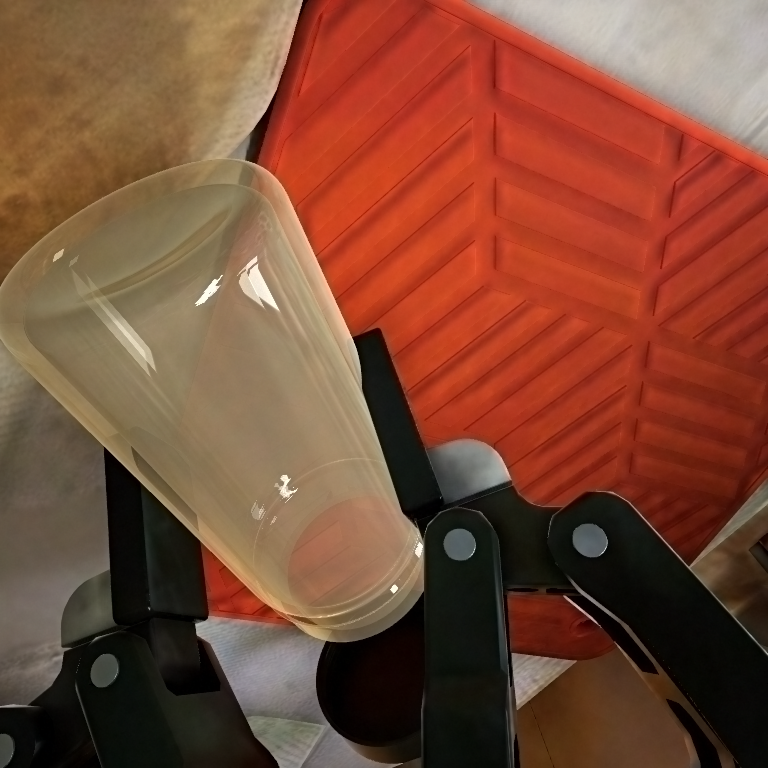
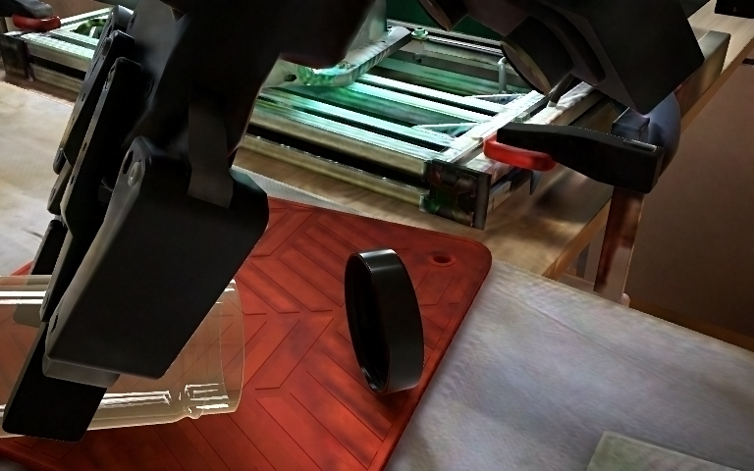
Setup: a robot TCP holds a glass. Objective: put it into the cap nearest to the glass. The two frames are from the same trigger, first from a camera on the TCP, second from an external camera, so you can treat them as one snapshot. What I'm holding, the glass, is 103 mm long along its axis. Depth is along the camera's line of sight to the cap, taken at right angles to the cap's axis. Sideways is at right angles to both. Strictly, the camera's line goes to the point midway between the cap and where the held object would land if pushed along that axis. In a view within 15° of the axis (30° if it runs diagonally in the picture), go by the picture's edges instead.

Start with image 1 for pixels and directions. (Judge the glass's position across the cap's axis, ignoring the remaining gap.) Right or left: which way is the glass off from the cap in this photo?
It's off to the right.
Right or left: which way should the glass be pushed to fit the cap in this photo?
It should be pushed to the left.
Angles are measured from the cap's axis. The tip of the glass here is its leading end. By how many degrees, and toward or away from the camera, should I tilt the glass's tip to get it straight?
9 degrees, toward the camera.
